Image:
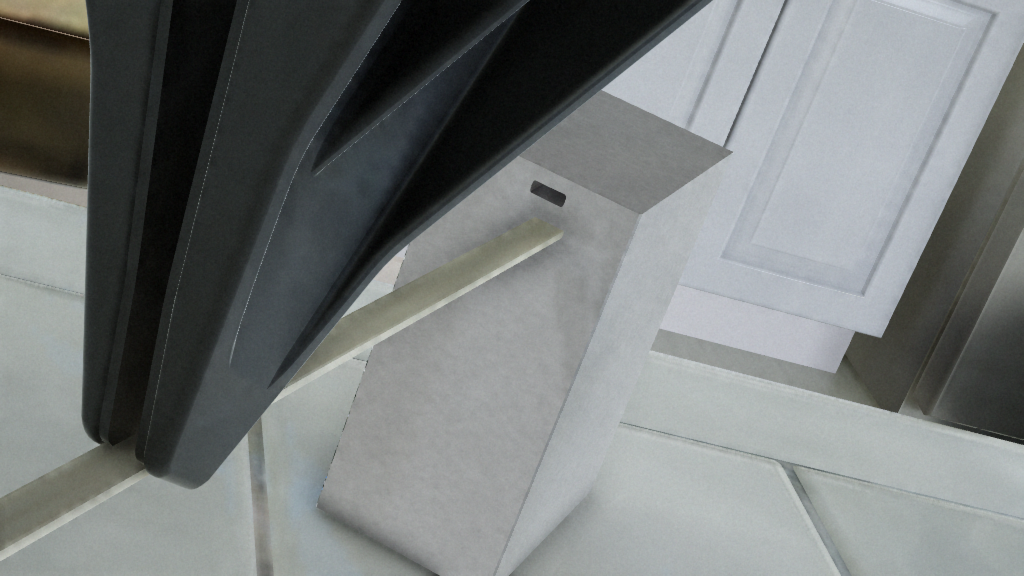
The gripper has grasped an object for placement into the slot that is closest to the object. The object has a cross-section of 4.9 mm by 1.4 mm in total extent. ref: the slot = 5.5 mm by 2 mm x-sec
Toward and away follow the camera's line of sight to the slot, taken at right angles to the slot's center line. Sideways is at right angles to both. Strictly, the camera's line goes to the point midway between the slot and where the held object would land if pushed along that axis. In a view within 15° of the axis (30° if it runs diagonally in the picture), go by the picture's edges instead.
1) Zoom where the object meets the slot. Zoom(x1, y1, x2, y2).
zoom(460, 140, 630, 310)
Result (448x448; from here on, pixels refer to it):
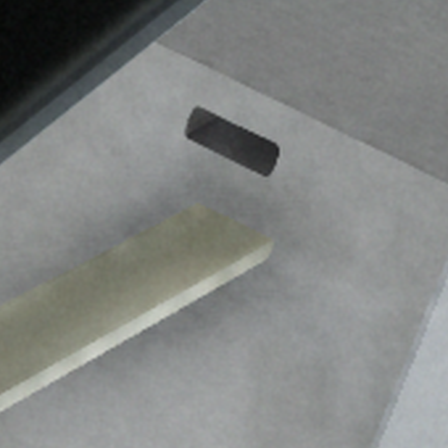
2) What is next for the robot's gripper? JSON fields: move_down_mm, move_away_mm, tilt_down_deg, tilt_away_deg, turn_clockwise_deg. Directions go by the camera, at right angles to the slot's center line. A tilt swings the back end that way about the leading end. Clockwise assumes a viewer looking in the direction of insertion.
{"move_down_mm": -4.2, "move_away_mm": 0.5, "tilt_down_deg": 1, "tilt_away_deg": 1, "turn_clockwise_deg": 1}
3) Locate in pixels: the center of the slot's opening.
(232, 141)
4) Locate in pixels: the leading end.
(230, 231)
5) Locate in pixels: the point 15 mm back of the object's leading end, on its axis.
(126, 289)
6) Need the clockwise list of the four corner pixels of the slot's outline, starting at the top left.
(194, 103), (282, 146), (269, 179), (182, 136)
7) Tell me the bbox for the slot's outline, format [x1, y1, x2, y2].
[182, 103, 282, 179]
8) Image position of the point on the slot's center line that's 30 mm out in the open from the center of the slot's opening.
(14, 264)
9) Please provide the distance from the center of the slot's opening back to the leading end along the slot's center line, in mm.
7.1
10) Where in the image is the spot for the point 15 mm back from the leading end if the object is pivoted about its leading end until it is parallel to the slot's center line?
(125, 295)
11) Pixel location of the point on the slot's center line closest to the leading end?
(184, 168)
